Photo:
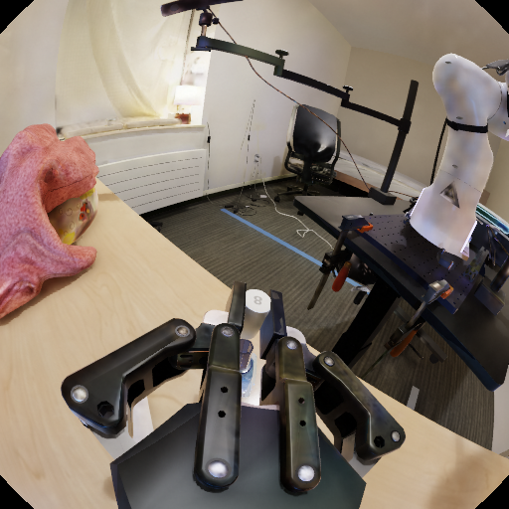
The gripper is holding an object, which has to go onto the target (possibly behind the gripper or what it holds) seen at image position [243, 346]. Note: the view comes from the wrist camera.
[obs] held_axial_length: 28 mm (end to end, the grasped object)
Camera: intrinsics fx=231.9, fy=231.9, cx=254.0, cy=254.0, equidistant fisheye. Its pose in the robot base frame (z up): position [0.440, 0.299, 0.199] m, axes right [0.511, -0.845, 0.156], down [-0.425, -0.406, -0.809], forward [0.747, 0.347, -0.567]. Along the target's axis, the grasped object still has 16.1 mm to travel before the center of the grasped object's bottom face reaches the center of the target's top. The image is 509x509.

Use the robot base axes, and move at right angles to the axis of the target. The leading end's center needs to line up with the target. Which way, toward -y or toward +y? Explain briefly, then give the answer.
Move to the right ≈ 2.1 mm, along [0.38, -0.92, 0.00]
Move away from the viewer ≈ -3.6 mm, along [0.92, 0.38, 0.00]
y: 2.1 × -0.92 + -3.6 × 0.38 = -3.3 mm
Answer: -y
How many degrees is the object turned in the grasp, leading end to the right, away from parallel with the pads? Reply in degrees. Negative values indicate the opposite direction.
0
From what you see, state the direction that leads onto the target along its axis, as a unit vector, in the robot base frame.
[0.00, 0.00, -1.00]
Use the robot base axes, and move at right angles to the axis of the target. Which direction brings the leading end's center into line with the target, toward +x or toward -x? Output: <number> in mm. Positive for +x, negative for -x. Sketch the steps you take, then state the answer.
Move to the right ≈ 2.1 mm, along [0.38, -0.92, 0.00]
Move away from the viewer ≈ -3.6 mm, along [0.92, 0.38, 0.00]
x: 2.1 × 0.38 + -3.6 × 0.92 = -2.5 mm
Answer: -2.5
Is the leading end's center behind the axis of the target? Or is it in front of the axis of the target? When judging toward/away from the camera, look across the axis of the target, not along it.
behind
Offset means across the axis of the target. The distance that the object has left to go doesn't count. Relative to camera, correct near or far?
Near
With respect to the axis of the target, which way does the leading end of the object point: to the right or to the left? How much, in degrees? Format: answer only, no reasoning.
left, 9°
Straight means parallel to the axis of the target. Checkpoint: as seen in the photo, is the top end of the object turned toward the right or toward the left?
right
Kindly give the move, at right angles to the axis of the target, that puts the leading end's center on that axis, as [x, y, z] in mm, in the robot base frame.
[-2.5, -3.3, 0.0]
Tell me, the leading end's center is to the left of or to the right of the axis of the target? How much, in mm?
left, 2.1 mm
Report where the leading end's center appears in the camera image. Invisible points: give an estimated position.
(244, 327)
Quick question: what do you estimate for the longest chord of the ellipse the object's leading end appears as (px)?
28 px
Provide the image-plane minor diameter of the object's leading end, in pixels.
22 px
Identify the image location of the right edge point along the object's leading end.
(257, 331)
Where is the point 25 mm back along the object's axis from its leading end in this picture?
(256, 303)
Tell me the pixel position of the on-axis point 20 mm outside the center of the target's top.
(247, 329)
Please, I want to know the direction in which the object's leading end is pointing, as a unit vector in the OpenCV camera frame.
[-0.30, 0.76, 0.58]
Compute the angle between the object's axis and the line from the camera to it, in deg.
37°
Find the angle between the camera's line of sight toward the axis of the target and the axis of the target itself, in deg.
33°
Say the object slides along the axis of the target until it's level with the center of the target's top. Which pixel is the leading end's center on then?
(241, 341)
